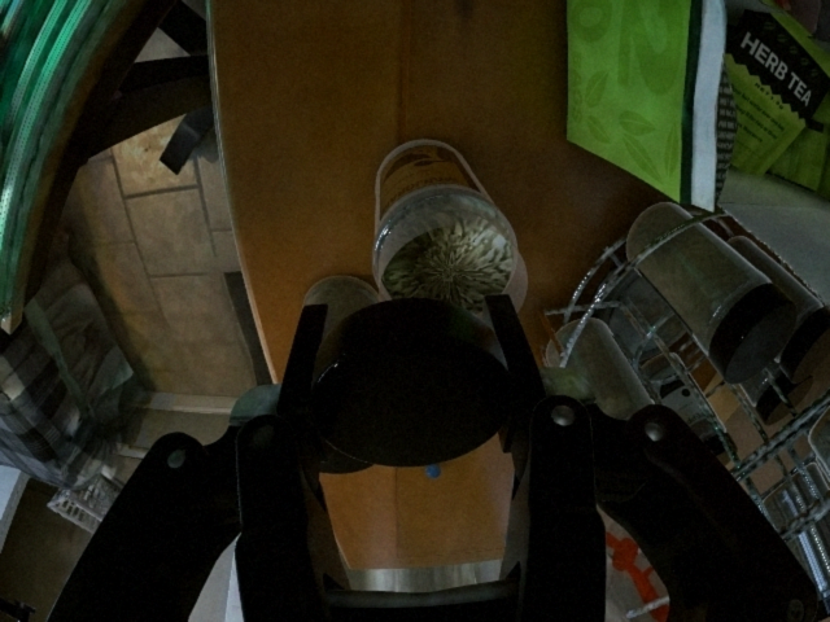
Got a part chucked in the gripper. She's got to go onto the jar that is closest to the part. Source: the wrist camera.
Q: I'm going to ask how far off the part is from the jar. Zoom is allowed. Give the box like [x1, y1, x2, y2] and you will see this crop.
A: [150, 160, 520, 530]
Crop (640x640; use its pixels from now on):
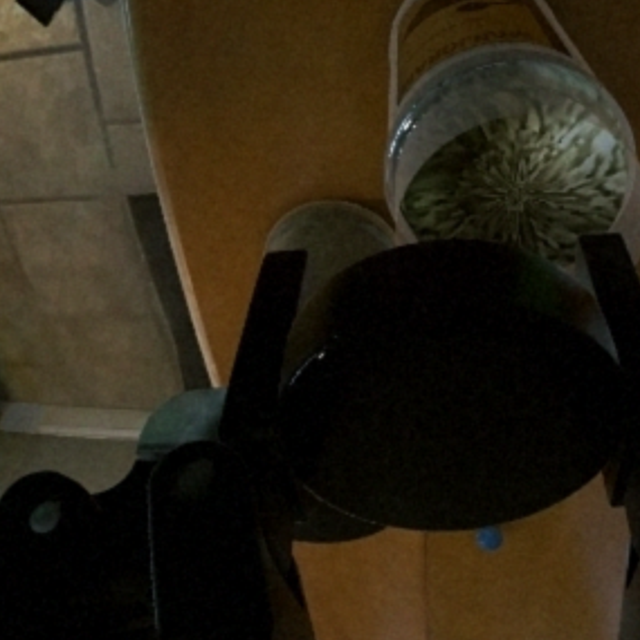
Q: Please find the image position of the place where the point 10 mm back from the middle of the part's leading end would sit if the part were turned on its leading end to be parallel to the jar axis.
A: x=453, y=430
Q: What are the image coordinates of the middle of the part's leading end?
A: x=448, y=372
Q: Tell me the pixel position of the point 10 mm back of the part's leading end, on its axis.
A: x=453, y=428
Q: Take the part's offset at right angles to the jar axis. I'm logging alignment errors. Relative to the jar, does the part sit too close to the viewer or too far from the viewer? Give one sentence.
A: It sits too far from the viewer.
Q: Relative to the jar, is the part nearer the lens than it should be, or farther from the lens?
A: Farther
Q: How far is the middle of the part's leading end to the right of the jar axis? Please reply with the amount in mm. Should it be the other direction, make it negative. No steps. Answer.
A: -14.5
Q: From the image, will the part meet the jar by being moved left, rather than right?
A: No
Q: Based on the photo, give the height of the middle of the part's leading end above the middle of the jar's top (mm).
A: 30.0 mm
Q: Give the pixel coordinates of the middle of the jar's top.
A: x=516, y=194
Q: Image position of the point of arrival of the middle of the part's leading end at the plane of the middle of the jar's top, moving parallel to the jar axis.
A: x=437, y=242
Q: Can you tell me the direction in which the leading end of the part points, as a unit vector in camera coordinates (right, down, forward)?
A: [-0.07, -0.59, 0.80]
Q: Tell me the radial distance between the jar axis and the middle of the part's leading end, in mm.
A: 16.0 mm
